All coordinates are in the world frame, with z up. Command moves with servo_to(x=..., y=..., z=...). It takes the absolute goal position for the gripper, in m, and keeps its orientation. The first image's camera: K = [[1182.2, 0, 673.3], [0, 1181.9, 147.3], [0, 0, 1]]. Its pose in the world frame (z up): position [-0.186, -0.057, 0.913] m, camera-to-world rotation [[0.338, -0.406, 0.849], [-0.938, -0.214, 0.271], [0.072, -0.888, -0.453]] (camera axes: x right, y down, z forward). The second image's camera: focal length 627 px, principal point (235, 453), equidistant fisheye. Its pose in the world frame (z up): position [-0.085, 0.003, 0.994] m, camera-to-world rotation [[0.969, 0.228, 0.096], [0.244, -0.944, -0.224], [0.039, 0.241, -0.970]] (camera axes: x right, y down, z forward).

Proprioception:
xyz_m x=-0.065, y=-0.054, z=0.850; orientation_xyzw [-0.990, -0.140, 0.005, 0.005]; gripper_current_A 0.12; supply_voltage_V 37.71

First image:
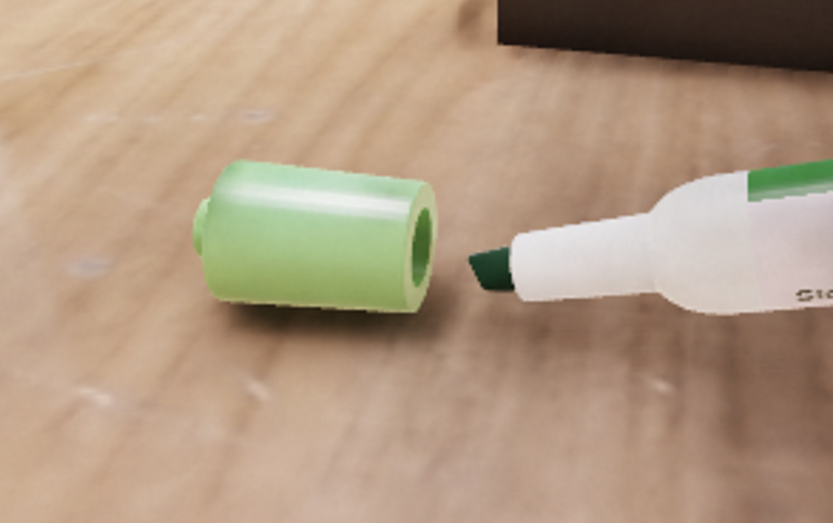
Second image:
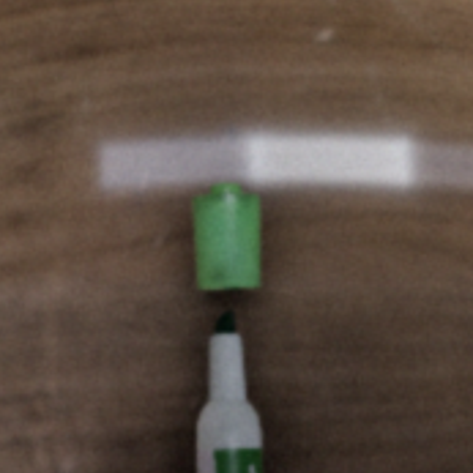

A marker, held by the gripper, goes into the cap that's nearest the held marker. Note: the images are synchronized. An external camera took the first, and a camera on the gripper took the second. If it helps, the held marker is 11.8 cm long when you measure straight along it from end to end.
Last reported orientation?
[-0.990, -0.140, 0.005, 0.005]
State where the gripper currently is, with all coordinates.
x=-0.065, y=-0.054, z=0.850
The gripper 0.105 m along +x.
servo_to(x=0.040, y=-0.054, z=0.850)
